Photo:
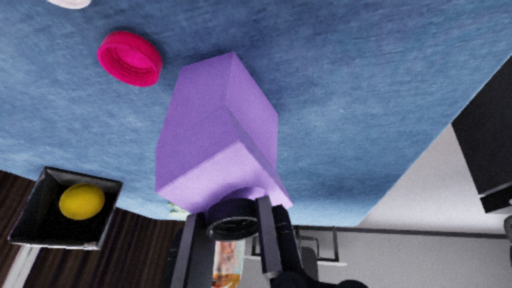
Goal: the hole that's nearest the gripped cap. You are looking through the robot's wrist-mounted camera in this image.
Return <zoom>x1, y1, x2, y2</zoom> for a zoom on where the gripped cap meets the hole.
<zoom>180, 148, 320, 288</zoom>
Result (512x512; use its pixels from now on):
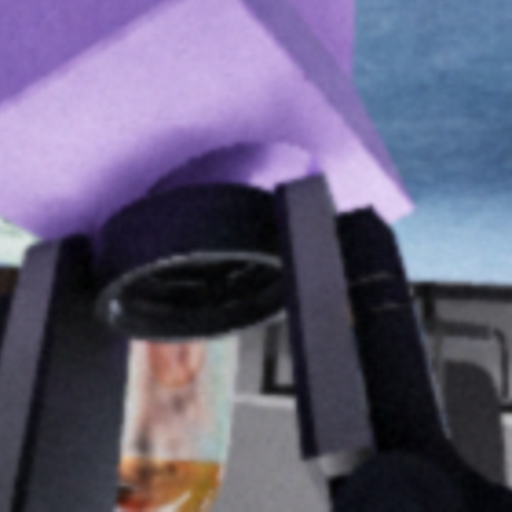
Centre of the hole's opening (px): x=231, y=209
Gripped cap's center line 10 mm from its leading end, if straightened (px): x=215, y=292
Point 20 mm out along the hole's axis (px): x=271, y=334
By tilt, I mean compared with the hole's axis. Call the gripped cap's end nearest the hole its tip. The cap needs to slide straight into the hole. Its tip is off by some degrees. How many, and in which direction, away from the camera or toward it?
5 degrees, toward the camera.
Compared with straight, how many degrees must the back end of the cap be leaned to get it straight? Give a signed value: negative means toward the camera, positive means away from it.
-5°
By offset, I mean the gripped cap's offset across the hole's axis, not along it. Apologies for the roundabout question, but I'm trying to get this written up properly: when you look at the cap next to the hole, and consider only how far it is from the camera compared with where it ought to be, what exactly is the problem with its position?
It's too close to the camera
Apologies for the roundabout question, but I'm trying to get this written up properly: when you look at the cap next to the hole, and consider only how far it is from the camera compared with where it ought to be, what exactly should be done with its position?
Move it farther from the camera
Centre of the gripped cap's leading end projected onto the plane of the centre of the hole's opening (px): x=192, y=210
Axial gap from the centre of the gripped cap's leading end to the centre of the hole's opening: 3.3 mm
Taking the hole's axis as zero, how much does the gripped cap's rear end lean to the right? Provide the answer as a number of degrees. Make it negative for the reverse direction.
-10
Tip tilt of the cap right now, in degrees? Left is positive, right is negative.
-10°
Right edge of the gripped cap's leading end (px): x=299, y=212
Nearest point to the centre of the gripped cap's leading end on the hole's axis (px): x=237, y=228
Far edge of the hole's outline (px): x=244, y=259
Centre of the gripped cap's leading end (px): x=198, y=230
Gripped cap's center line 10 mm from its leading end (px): x=204, y=299
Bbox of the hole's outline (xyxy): [131, 141, 325, 269]
